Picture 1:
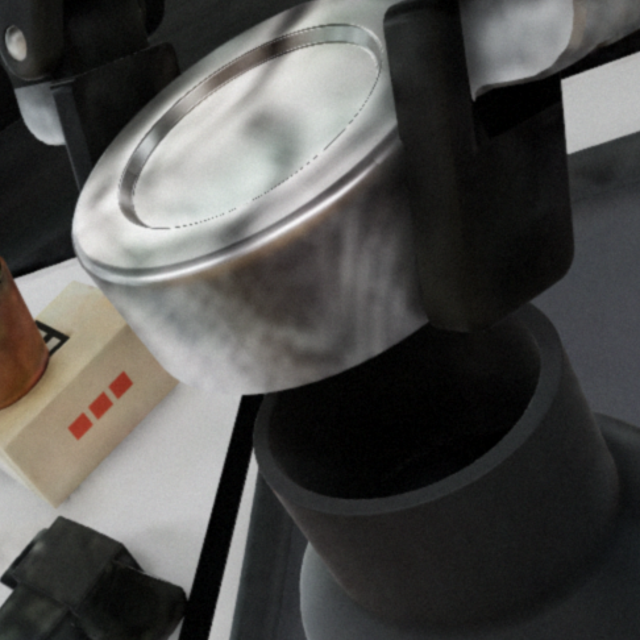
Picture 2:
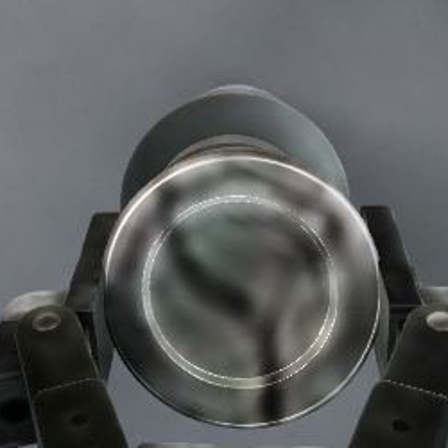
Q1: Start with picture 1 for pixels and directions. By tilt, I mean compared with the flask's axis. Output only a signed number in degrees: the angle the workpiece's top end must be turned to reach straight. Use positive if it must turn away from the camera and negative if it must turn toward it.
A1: 2
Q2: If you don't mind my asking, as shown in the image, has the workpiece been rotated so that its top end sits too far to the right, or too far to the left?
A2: Its top end sits 2° too far to the left.
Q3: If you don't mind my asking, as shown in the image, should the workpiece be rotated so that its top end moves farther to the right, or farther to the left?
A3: Its top end should move 2° farther to the right.
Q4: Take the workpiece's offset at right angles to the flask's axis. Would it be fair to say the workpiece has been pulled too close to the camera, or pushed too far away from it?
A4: pushed
